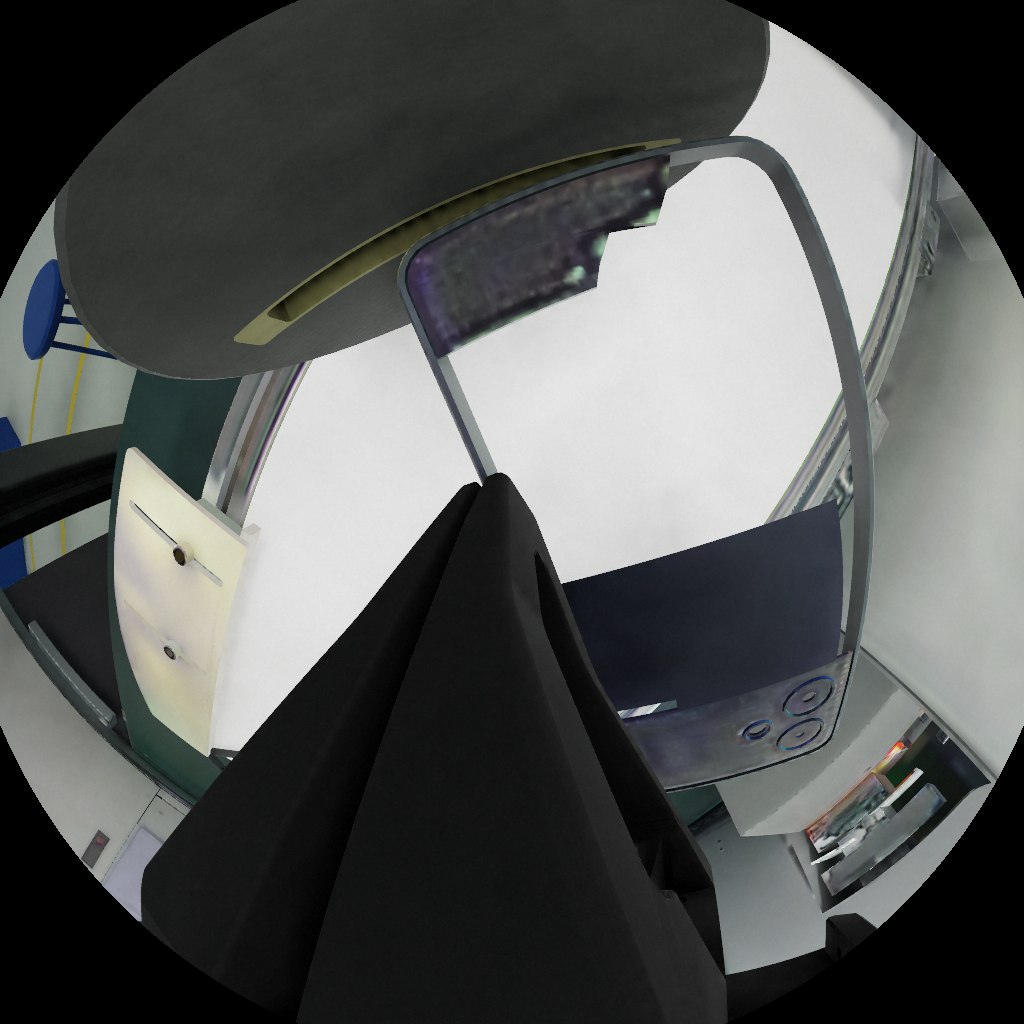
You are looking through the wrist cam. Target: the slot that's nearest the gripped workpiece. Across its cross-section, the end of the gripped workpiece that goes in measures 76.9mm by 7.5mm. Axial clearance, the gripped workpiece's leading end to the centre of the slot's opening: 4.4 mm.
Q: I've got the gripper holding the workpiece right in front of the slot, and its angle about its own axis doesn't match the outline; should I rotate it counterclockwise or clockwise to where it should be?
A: Rotate it 14° clockwise.
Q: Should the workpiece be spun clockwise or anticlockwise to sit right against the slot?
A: clockwise
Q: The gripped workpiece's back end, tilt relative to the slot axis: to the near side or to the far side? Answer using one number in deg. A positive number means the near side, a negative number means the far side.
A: 1
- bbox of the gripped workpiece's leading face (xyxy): [404, 132, 751, 255]
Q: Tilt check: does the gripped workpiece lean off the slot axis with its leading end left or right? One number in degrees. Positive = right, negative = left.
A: 3
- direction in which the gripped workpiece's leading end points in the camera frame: [-0.38, -0.88, -0.27]
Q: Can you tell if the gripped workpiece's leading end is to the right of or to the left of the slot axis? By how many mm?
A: 23.0 mm right
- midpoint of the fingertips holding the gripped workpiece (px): x=499, y=499
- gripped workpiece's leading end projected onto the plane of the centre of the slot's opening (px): x=569, y=155
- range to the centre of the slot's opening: 7.7 cm
